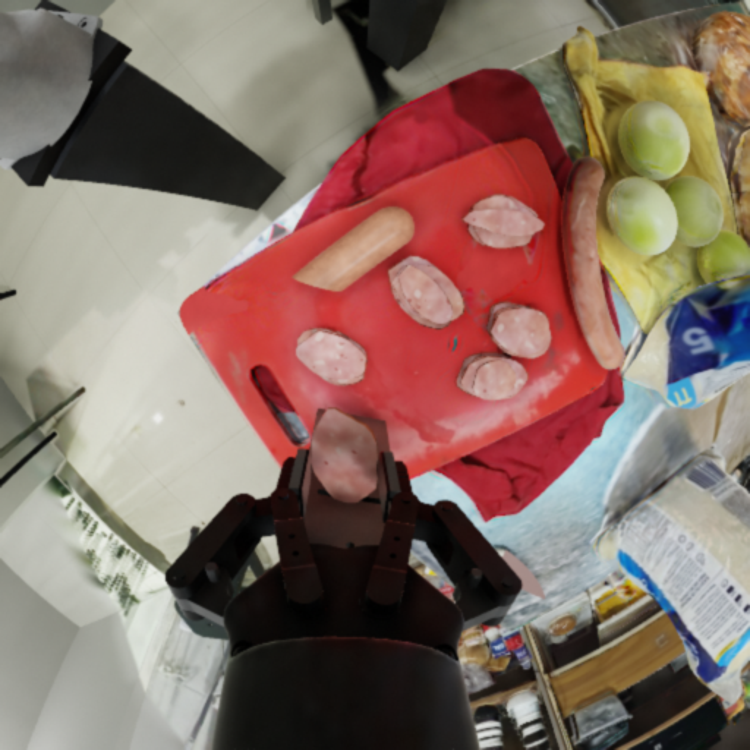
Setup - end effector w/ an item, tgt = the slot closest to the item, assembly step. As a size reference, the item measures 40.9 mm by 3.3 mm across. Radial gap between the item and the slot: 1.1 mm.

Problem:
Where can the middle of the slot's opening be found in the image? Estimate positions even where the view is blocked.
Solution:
[350, 497]

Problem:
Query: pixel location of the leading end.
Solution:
[346, 501]

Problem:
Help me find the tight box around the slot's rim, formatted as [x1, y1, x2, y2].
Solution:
[317, 489, 383, 504]

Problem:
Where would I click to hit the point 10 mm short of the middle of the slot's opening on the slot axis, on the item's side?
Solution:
[353, 485]

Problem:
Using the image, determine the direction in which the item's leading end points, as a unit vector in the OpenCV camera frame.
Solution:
[0.00, 0.93, 0.38]

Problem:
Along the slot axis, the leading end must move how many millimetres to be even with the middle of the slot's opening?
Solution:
4.1 mm

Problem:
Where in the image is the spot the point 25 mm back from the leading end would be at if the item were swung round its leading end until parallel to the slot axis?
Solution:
[354, 470]

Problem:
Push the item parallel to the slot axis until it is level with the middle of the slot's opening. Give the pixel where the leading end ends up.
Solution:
[345, 506]

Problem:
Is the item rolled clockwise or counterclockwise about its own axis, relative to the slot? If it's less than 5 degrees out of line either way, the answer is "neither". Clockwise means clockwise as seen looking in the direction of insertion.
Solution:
Clockwise

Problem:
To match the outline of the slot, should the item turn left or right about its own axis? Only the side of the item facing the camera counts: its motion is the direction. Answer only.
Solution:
Right

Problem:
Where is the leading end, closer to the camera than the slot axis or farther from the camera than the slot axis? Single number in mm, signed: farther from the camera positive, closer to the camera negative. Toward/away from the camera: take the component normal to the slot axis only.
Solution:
-10.3

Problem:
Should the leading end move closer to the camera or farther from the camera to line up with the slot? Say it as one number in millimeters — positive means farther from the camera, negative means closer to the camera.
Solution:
+10.3

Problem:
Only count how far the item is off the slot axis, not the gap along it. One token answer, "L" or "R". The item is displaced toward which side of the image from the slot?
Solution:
L

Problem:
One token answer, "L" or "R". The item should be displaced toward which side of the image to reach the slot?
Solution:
R

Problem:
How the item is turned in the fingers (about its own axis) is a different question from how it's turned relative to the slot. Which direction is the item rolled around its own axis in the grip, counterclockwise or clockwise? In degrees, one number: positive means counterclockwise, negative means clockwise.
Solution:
-19

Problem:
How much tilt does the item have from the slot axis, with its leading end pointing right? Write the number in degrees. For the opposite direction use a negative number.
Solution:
+13

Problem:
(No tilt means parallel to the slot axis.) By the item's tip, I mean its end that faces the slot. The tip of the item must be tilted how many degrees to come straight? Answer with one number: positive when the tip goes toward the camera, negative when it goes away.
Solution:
+3°

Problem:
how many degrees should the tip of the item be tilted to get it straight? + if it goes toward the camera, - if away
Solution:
+3°
